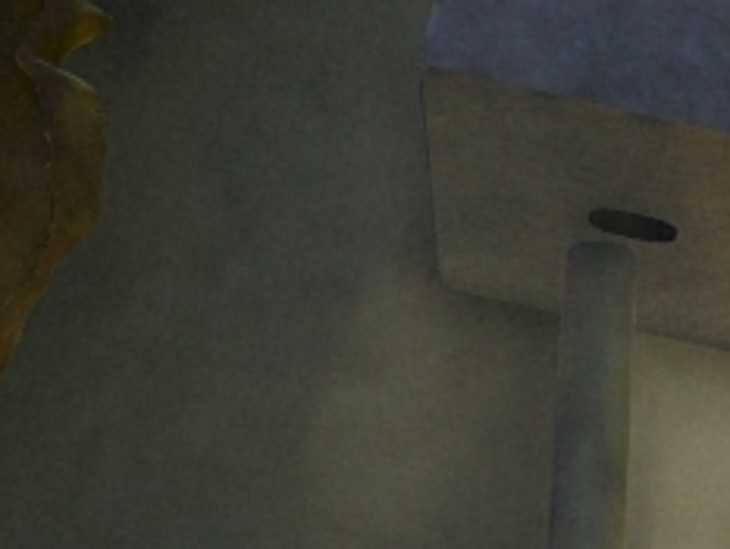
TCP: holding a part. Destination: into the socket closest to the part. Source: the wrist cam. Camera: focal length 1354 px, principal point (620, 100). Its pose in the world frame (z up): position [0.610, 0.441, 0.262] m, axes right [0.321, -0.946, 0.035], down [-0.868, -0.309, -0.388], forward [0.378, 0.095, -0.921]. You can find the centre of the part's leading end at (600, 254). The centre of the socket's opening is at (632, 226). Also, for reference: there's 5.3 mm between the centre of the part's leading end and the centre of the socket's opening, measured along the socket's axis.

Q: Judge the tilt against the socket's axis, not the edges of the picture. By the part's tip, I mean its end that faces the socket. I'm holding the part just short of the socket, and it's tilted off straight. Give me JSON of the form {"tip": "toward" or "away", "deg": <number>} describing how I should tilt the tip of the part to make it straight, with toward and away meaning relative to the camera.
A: {"tip": "toward", "deg": 15}

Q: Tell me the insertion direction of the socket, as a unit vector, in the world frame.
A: [0.99, 0.12, 0.00]

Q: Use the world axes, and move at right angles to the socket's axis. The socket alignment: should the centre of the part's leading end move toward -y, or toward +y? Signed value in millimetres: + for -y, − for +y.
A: 3.8

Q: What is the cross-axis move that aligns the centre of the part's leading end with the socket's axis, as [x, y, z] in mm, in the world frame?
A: [0.5, -3.8, -0.1]

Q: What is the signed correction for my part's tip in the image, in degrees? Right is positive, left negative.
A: 8°

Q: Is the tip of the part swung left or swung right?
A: It's swung left.

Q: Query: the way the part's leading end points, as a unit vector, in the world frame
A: [0.93, 0.27, -0.25]

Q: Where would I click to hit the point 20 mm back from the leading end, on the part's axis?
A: (594, 377)

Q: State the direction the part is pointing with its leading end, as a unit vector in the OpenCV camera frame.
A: [0.03, -0.80, 0.61]

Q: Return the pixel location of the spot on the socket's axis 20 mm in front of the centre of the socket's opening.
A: (605, 355)

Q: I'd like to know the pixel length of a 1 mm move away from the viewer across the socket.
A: 2.0

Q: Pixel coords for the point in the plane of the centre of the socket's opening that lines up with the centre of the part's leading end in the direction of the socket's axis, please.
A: (608, 220)

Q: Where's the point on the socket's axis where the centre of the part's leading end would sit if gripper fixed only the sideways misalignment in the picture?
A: (625, 259)
